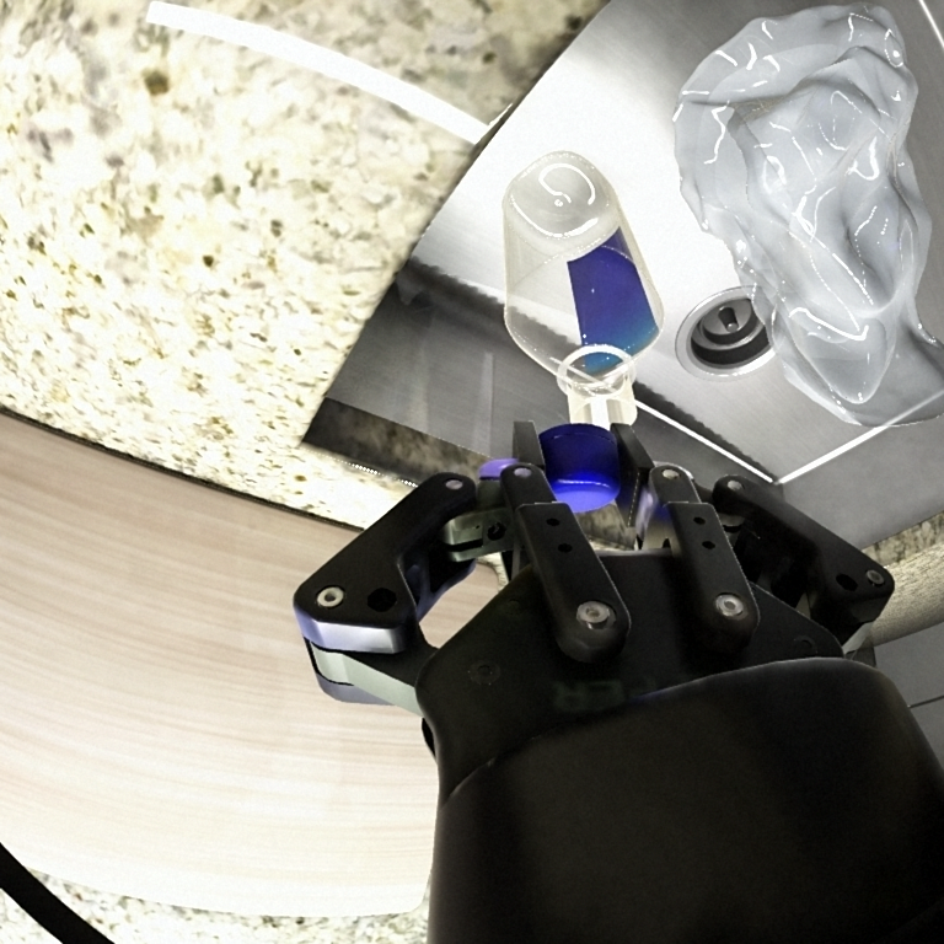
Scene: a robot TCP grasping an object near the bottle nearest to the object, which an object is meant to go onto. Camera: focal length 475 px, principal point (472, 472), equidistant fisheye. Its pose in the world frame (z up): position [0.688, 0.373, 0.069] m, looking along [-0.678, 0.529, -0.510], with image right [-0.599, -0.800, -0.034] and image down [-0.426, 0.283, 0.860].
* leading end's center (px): (573, 445)
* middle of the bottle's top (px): (603, 417)
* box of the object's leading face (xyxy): [530, 422, 616, 465]
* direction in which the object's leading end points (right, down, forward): [0.02, -0.89, 0.45]
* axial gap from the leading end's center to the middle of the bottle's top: 15.2 mm
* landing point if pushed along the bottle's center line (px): (569, 410)
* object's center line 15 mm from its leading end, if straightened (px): (577, 483)
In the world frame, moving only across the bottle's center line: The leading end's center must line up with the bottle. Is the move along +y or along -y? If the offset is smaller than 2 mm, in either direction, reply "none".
-y
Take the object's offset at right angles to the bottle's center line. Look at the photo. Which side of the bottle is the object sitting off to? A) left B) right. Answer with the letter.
A
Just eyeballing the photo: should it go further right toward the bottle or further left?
It should go further right.
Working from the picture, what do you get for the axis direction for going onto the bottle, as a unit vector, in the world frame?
[0.00, 0.00, -1.00]
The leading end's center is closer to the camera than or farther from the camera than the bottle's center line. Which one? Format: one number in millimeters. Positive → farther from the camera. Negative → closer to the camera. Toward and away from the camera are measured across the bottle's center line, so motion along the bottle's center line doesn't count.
-6.3
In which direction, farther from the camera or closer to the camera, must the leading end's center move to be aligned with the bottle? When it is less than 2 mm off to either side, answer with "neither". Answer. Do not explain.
farther
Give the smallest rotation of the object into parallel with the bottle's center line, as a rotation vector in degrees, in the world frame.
[2, 4, 0]
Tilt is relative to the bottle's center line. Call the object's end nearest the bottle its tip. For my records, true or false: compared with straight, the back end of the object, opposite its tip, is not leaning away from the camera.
False
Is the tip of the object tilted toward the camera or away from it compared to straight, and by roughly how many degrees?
Toward the camera, 4°
